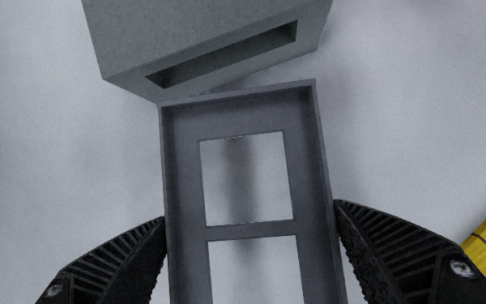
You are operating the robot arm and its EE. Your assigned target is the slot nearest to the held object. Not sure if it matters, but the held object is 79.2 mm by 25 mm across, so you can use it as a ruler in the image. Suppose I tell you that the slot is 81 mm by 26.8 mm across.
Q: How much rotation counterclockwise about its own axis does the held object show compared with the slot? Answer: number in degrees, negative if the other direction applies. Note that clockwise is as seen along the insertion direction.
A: -1

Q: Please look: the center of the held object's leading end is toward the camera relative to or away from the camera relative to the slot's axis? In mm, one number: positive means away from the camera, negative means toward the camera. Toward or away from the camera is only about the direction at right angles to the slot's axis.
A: 0

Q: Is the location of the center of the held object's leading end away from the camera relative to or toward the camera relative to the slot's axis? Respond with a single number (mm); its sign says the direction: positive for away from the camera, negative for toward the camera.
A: 0

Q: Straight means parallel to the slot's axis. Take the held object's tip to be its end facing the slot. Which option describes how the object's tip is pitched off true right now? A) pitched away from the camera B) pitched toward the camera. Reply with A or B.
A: A

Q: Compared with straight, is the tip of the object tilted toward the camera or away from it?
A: The tip is tilted 3° away from the camera.

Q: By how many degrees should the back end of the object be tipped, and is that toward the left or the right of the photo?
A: 11°, toward the right.

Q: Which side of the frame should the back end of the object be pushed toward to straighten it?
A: Right

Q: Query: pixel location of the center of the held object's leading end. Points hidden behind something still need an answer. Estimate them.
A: (236, 97)

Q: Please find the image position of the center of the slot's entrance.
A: (223, 58)

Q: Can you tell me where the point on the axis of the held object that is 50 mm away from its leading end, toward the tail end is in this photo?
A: (246, 192)

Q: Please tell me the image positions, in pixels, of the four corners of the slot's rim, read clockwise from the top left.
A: (144, 76), (297, 19), (295, 41), (163, 89)

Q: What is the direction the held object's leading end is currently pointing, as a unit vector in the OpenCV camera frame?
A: [-0.10, -0.98, 0.16]

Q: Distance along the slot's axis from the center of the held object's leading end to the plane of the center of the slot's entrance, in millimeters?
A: 23 mm

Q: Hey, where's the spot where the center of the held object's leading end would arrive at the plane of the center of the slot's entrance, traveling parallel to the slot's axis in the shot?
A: (223, 58)

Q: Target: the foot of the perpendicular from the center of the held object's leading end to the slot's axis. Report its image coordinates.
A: (235, 97)

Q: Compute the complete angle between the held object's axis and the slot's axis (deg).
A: 12 degrees
